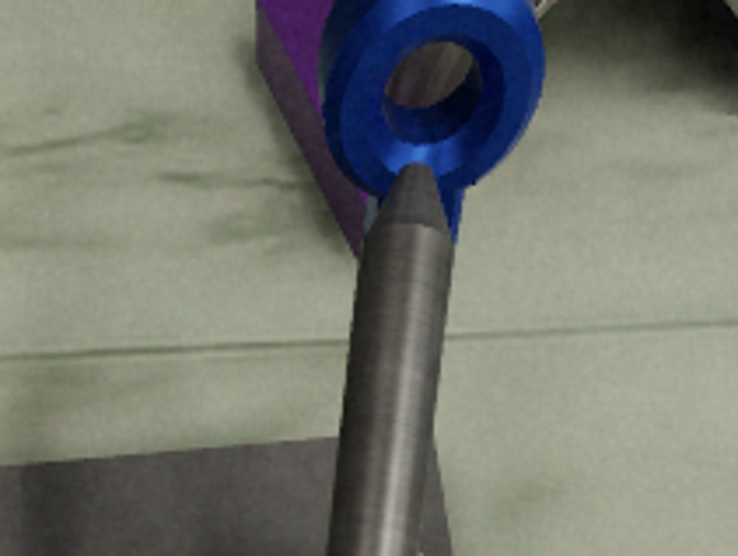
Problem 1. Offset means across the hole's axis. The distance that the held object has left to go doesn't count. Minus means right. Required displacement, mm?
-3.4 mm
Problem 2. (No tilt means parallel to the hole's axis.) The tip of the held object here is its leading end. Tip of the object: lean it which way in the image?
Left
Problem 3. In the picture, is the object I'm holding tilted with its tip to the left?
No
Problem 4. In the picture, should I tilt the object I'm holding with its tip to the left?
Yes
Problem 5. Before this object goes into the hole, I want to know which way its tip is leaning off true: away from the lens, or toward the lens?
Toward the lens
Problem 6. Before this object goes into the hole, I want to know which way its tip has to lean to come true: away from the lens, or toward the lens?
Away from the lens
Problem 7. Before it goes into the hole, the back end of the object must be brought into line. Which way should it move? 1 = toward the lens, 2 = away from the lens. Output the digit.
1
